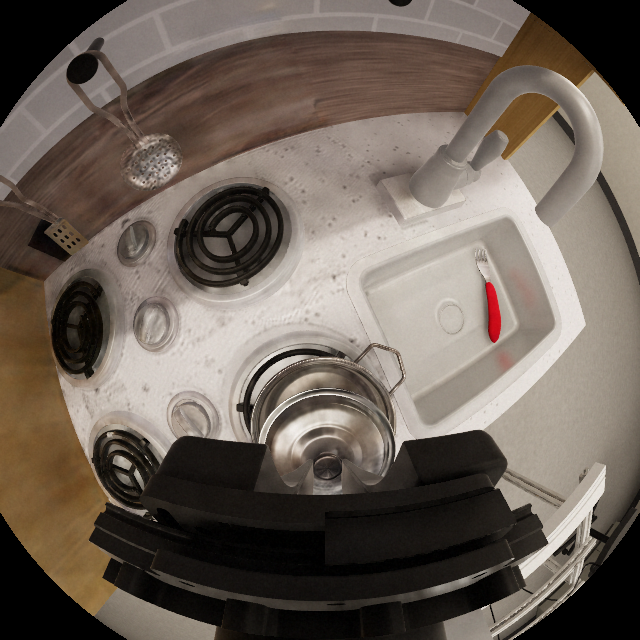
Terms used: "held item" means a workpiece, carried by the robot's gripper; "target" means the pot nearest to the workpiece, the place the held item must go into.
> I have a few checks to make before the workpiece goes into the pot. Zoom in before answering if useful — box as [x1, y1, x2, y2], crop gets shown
[190, 320, 500, 630]
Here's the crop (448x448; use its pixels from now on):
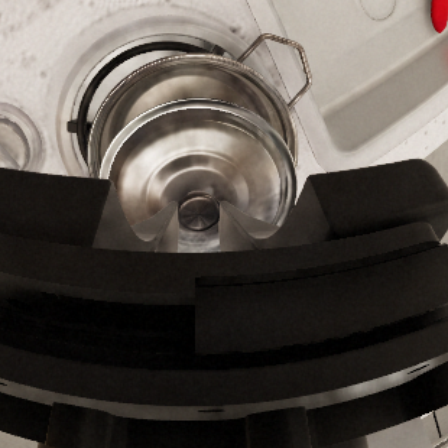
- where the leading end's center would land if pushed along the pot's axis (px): (197, 189)

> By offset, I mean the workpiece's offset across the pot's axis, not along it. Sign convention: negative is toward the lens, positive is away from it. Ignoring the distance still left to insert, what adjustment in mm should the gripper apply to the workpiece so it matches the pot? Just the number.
-14.8

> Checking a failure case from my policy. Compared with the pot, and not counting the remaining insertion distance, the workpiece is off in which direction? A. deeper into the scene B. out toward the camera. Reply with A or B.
A
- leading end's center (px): (198, 194)
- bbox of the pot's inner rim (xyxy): [91, 57, 294, 247]
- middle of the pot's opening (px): (195, 160)
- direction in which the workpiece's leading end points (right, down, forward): [0.02, 0.12, 0.99]

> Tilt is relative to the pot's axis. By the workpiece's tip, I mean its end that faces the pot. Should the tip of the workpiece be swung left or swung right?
It should be swung left.
